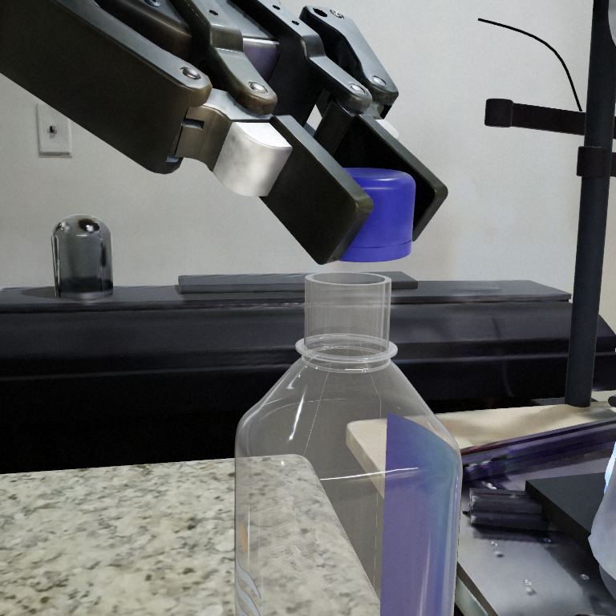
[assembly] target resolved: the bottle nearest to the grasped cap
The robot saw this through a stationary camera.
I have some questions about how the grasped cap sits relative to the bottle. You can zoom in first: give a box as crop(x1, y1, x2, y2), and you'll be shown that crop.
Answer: crop(250, 100, 470, 320)
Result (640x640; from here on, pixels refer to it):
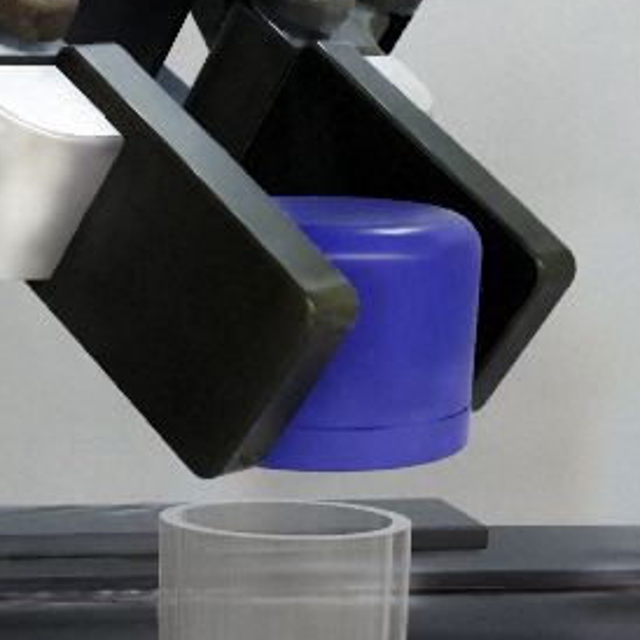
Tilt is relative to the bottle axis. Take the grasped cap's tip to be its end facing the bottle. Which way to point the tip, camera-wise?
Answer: Toward the camera.
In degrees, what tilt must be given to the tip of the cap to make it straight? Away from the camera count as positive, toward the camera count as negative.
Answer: -6.7°
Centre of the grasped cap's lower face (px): (316, 435)
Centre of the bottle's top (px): (285, 517)
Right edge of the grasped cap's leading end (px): (468, 439)
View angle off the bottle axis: 81.0°
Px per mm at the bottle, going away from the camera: 1.6
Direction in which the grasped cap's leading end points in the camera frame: [-0.01, 0.95, 0.32]
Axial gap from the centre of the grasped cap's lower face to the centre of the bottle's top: 8.3 mm
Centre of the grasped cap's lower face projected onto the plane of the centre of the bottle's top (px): (313, 518)
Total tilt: 6.7°
